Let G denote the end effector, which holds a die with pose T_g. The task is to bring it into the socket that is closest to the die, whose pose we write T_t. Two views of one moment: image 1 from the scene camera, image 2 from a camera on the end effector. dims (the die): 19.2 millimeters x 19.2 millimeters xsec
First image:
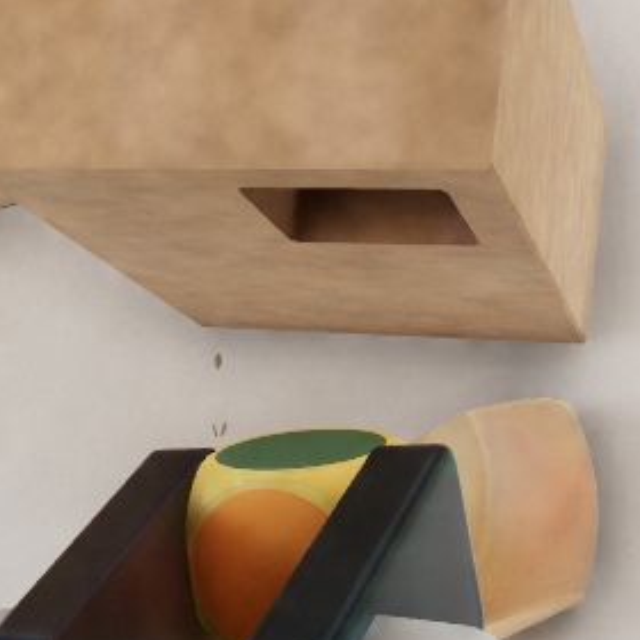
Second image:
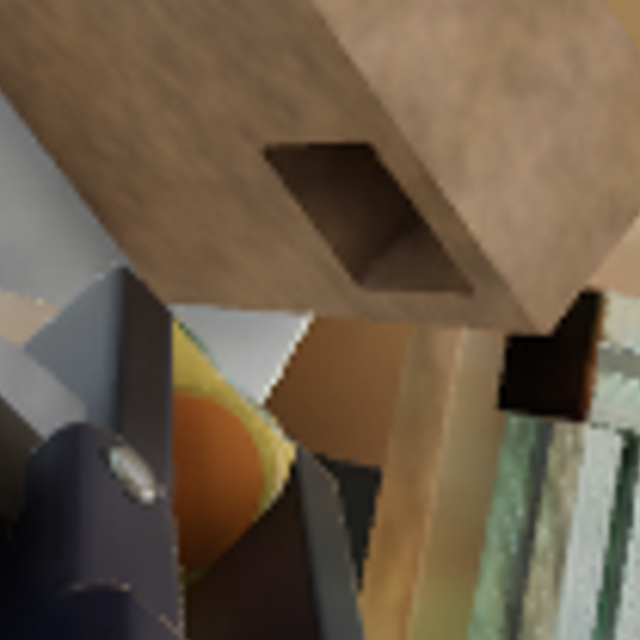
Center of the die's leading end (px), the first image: (299, 448)
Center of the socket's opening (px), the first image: (362, 217)
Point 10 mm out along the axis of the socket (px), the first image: (351, 315)
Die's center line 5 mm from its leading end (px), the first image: (304, 498)
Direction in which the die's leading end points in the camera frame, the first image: [-0.13, -0.97, -0.22]
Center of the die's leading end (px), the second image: (228, 376)
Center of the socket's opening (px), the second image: (364, 218)
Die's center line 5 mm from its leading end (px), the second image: (190, 414)
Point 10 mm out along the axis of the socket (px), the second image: (305, 286)
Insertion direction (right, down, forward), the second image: [0.61, -0.60, 0.52]
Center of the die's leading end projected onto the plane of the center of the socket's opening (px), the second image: (380, 202)
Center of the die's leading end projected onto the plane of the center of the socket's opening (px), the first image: (328, 203)
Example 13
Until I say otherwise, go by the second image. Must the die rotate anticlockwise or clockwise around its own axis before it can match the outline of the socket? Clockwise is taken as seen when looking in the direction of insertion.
Clockwise
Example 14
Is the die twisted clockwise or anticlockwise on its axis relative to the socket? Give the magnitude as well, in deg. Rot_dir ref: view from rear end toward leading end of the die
5° anticlockwise
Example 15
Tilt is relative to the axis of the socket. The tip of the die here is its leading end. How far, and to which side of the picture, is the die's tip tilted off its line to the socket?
4° to the right
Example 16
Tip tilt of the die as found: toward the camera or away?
As found, the tip is tilted 23° toward the camera.
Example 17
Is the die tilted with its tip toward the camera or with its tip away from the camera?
It's tilted 23° with its tip toward the camera.
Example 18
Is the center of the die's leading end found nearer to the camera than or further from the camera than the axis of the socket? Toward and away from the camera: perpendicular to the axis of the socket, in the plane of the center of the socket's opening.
Nearer
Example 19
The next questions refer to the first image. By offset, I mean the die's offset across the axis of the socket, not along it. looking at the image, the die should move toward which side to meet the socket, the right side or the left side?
the right side
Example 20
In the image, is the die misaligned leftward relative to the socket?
Yes
